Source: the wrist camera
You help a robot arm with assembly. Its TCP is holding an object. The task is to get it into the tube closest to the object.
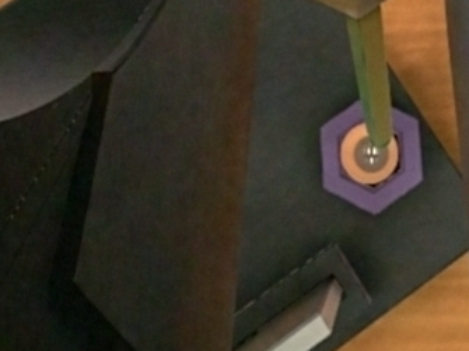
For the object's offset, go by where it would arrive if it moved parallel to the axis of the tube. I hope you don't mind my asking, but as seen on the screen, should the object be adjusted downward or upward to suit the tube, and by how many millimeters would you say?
Downward, 2.6 mm
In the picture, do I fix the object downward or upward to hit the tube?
Fix it downward in the picture.
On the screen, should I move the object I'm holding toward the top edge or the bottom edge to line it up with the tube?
bottom
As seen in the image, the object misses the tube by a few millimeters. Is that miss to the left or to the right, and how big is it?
To the right, 2.5 mm
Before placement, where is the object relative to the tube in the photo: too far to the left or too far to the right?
It's too far to the right.
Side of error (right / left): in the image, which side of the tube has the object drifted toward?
Right
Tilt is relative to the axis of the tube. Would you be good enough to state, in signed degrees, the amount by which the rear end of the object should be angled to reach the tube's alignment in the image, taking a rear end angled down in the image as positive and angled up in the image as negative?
+10°
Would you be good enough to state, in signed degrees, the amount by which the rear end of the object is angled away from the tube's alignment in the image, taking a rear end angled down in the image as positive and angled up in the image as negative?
-10°
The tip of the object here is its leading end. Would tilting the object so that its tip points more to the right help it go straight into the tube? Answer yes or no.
no
